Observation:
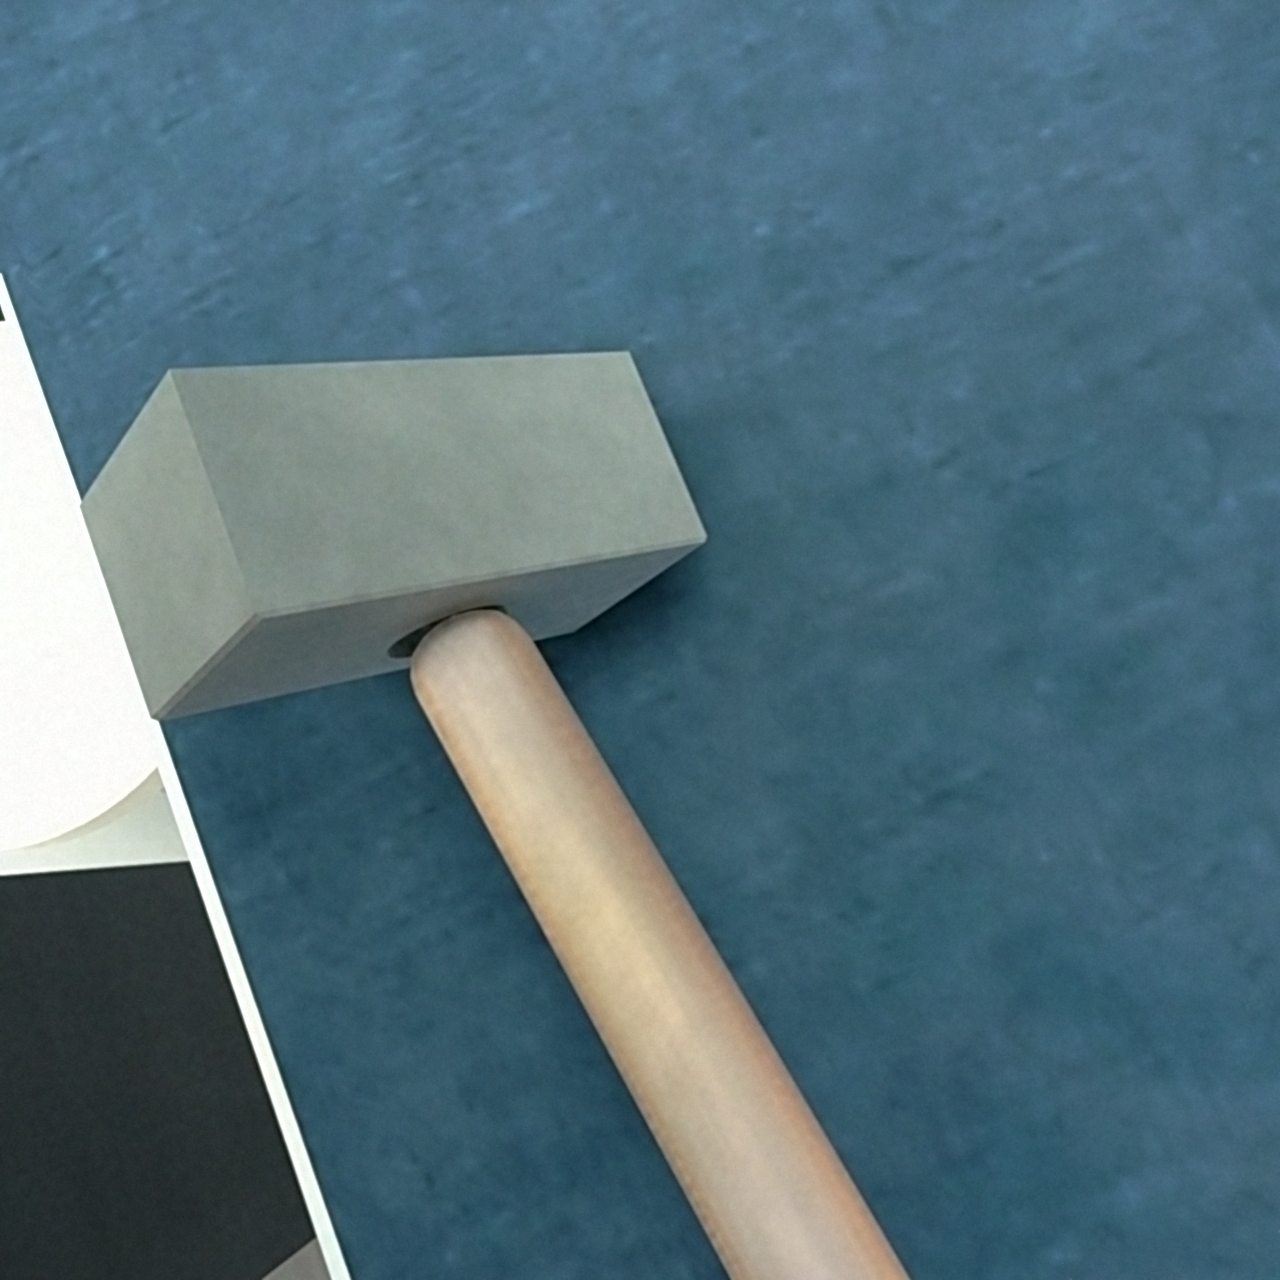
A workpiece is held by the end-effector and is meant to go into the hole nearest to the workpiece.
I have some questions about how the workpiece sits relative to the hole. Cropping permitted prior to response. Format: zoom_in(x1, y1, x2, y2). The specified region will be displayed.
zoom_in(220, 490, 780, 1050)
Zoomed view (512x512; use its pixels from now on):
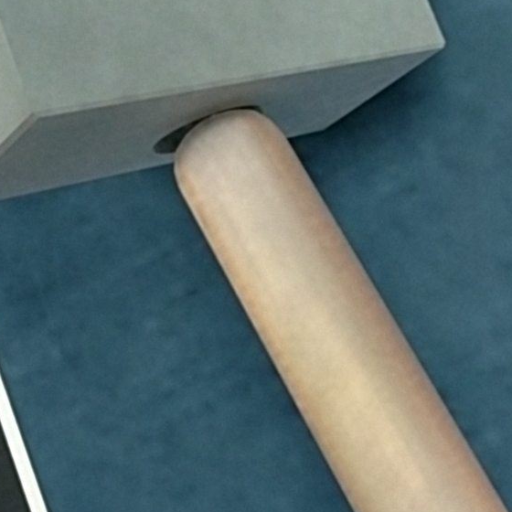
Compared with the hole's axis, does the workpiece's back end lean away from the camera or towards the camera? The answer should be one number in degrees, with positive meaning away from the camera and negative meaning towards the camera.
-13.4
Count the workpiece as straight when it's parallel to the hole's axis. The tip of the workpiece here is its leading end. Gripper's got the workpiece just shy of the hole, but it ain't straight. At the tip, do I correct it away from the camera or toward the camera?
Toward
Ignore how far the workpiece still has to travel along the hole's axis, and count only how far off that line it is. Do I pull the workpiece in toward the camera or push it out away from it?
Push it out away from the camera, 4.5 mm.
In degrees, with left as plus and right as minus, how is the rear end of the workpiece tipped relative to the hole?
-6.9°
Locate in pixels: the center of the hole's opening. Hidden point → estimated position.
(208, 130)
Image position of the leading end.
(214, 130)
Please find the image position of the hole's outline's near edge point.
(203, 116)
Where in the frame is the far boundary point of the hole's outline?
(213, 142)
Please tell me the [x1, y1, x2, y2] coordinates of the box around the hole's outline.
[152, 105, 264, 154]
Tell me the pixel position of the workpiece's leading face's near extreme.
(205, 110)
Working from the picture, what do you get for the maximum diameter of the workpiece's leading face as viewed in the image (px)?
96
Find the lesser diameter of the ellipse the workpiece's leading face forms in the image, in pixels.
42
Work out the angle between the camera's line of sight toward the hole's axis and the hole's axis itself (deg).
77.0
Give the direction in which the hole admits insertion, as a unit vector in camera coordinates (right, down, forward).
[-0.37, -0.91, 0.17]
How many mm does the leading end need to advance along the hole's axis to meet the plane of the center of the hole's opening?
1.4 mm
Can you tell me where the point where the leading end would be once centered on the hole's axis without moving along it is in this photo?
(212, 139)
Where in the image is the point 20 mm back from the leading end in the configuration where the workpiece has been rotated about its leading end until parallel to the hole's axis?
(269, 275)
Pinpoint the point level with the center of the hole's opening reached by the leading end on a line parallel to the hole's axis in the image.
(210, 121)
